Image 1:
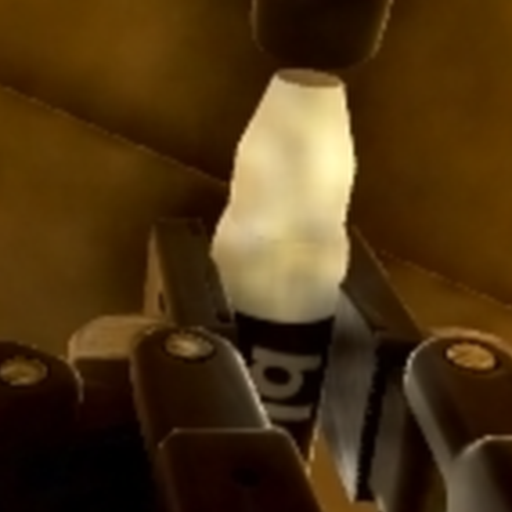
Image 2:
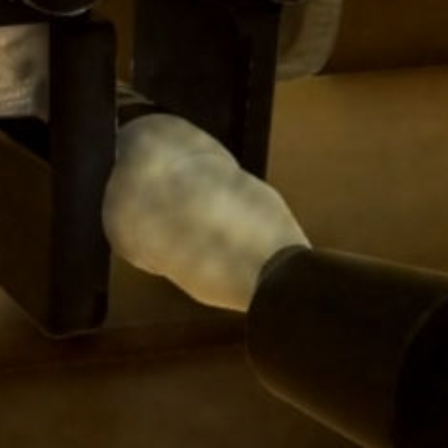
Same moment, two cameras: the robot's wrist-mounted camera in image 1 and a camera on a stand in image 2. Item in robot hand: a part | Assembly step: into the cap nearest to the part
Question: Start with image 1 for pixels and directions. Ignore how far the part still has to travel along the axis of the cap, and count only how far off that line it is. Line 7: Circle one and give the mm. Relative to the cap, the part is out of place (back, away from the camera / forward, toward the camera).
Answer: Forward, toward the camera, 3.4 mm
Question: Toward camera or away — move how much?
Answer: 3.4 mm away from the camera.
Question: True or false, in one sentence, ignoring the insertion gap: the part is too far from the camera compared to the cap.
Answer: False, it is not too far from the camera.
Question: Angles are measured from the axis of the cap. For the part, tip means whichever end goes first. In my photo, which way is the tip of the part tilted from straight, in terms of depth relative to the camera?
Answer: Away from the camera
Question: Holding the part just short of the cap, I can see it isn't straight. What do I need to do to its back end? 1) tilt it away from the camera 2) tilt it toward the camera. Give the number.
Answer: 1
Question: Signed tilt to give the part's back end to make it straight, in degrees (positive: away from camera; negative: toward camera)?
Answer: +11°
